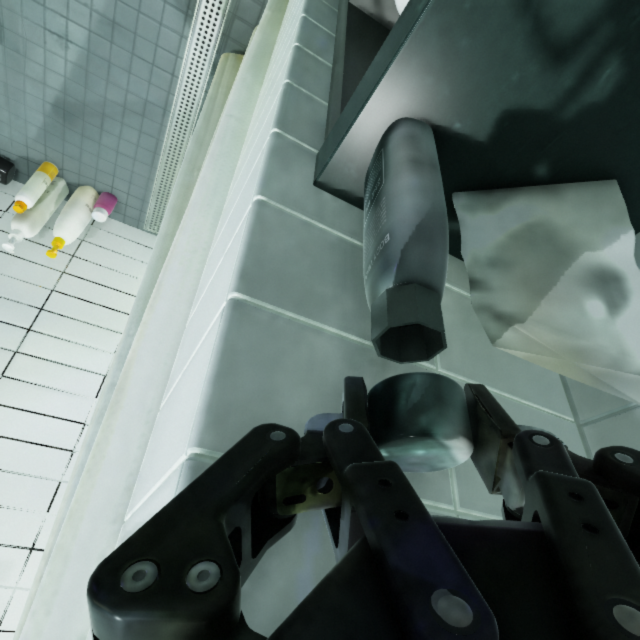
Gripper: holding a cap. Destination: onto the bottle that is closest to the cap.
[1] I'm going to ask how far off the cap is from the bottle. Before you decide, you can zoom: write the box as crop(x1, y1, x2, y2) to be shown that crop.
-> crop(320, 300, 560, 540)
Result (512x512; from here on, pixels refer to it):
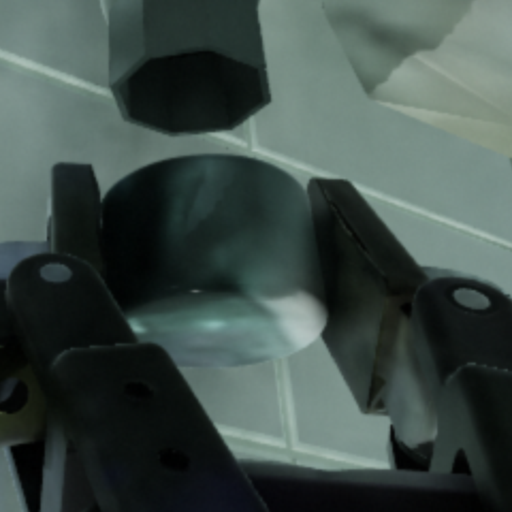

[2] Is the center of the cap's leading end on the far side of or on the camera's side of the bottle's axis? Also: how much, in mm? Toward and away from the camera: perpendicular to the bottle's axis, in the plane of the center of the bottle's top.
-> 2.5 mm to the camera's side
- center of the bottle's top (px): [191, 94]
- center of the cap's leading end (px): [201, 202]
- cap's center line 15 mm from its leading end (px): [208, 283]
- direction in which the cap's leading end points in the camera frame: [0.05, -0.79, 0.61]
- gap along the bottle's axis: 24.5 mm
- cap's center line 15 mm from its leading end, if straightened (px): [208, 284]
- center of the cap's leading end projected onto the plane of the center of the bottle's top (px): [190, 87]
